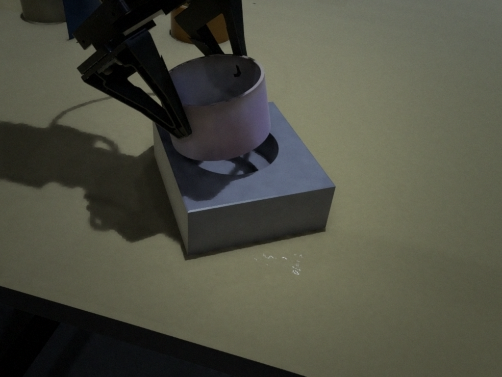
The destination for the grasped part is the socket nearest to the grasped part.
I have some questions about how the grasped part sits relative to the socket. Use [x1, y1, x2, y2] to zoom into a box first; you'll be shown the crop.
[160, 0, 400, 240]
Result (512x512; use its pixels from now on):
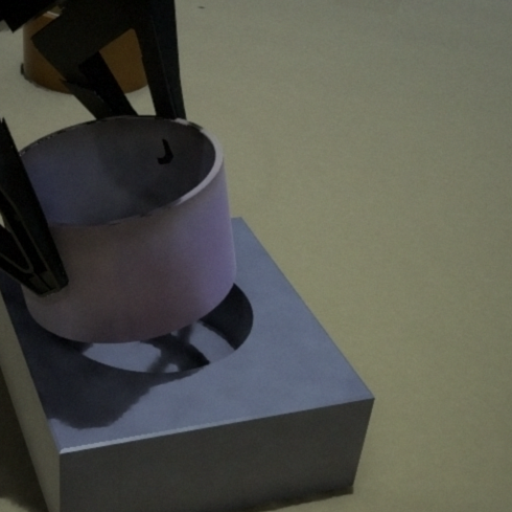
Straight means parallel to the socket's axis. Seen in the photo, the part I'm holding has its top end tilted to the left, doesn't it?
Yes
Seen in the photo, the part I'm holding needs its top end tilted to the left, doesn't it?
No
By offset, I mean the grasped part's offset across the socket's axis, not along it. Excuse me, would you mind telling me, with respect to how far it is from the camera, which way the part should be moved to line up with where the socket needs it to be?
Farther from the camera
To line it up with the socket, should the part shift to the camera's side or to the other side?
the other side
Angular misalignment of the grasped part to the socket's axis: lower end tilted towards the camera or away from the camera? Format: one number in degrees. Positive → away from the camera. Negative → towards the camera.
0
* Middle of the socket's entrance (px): (151, 308)
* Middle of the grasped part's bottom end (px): (130, 279)
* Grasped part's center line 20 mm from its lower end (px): (121, 234)
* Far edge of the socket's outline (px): (153, 254)
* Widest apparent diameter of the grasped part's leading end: 212 px
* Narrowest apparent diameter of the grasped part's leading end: 116 px
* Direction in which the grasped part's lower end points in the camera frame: [0.13, 0.76, 0.64]
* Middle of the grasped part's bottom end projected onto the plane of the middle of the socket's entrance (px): (129, 317)
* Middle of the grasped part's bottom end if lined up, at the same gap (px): (153, 270)
